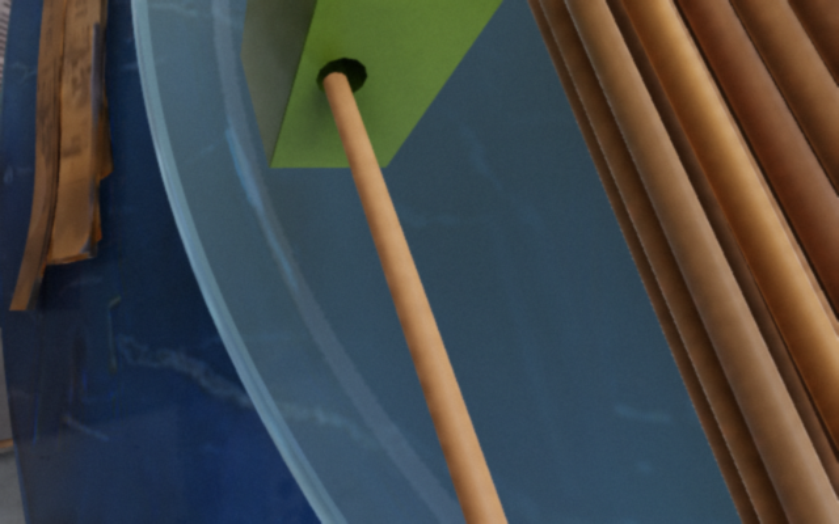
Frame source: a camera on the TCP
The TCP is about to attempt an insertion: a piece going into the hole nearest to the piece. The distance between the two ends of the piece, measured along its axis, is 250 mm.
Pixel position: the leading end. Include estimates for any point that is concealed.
(334, 78)
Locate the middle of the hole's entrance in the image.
(342, 78)
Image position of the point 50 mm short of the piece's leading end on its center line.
(410, 302)
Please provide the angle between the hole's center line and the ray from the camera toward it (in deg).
49 degrees
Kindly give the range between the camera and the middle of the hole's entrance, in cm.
9.6 cm
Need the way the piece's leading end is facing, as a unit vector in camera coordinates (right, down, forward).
[-0.33, -0.92, 0.22]
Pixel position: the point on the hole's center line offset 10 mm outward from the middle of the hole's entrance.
(354, 116)
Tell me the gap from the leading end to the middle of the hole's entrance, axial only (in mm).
2 mm
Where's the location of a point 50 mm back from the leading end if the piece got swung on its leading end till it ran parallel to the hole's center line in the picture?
(406, 302)
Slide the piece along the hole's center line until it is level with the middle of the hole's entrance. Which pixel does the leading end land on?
(331, 71)
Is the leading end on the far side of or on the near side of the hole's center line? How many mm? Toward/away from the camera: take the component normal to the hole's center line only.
Near side, 3 mm
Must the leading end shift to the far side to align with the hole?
Yes
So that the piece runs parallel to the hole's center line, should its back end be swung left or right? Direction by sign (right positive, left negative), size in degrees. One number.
-1
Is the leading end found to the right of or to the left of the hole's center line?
Left
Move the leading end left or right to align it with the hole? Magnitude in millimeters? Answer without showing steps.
Right, 2 mm
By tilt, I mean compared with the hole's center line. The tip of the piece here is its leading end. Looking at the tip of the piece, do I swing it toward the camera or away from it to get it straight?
Away
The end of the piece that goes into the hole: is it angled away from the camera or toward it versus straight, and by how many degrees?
Toward the camera, 2°
